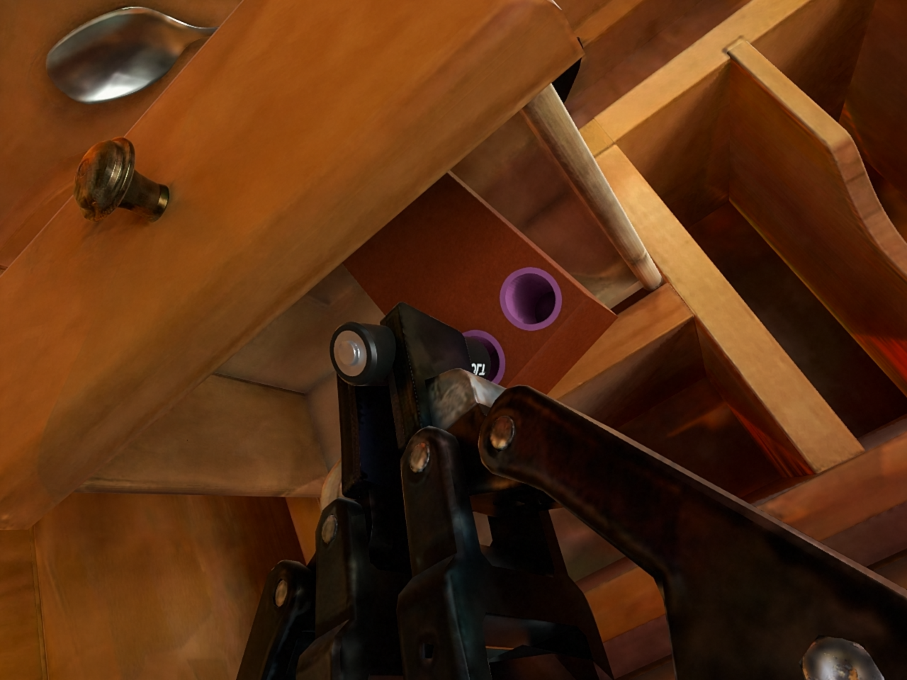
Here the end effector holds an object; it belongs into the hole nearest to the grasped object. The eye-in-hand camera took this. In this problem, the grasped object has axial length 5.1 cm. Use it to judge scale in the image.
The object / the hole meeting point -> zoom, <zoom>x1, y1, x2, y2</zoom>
<zoom>350, 230, 540, 420</zoom>
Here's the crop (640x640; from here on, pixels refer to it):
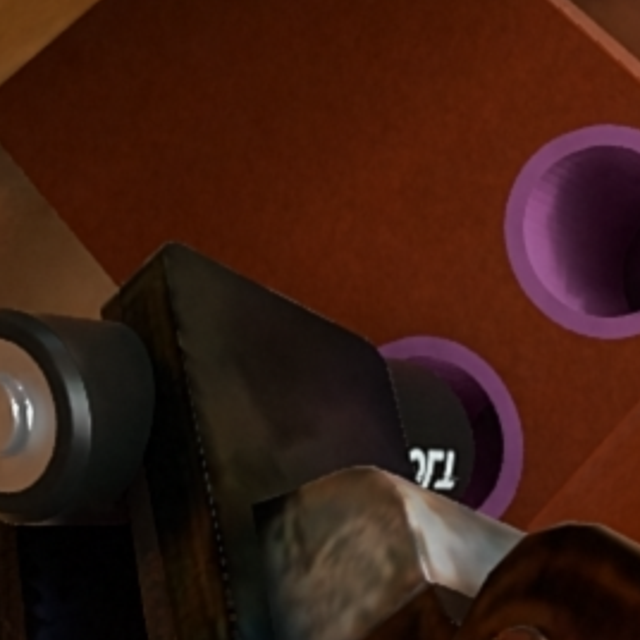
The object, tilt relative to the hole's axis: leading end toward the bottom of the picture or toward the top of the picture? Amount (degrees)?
up, 6.5°
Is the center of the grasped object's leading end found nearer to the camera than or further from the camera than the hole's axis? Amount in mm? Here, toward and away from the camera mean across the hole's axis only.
further, 0.2 mm
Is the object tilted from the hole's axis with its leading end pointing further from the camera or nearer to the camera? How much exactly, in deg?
nearer, 1.3°
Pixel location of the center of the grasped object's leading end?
[411, 439]
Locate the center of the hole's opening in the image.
[425, 440]
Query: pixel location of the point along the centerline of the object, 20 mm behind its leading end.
[267, 433]
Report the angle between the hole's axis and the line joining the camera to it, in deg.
30.6°
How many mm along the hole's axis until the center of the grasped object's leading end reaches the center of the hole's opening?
1.8 mm
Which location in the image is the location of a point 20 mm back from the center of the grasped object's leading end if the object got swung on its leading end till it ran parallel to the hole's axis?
[278, 405]
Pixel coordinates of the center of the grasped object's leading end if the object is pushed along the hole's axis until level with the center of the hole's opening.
[422, 442]
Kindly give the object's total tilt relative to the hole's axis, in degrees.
6.7°
